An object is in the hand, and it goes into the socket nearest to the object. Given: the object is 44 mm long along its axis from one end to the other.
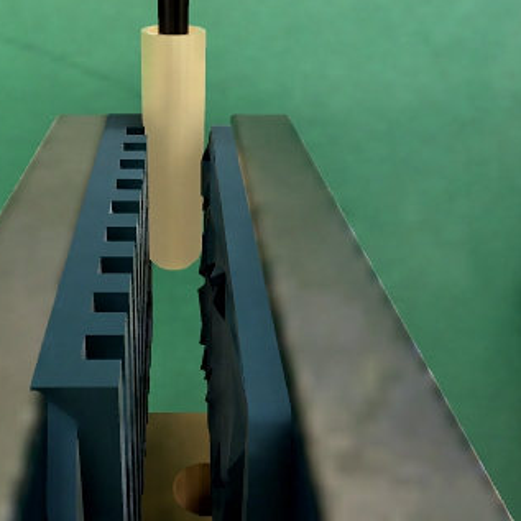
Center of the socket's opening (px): (209, 488)
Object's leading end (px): (173, 261)
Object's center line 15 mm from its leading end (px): (173, 117)
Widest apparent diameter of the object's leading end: 56 px
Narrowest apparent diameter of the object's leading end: 26 px
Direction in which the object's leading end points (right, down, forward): [-0.01, 0.93, 0.38]
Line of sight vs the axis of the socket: 48°
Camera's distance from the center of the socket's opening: 7.6 cm
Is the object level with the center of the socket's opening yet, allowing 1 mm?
No
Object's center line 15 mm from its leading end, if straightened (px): (175, 115)
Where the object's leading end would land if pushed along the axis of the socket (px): (171, 429)
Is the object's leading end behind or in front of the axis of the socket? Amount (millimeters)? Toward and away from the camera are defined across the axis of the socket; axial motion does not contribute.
Behind, 8.9 mm
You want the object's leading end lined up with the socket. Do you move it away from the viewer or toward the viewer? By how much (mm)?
Toward, 8.9 mm
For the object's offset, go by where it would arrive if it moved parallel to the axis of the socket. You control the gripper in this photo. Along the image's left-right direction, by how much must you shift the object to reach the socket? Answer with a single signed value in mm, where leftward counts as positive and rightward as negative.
-4.1 mm
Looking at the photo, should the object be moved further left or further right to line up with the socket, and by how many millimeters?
Further right, 4.1 mm
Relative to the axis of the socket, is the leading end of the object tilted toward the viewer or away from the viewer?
Away
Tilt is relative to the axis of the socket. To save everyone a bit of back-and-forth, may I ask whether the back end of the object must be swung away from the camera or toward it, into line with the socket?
Away
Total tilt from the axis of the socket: 3°
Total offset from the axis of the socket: 9.8 mm
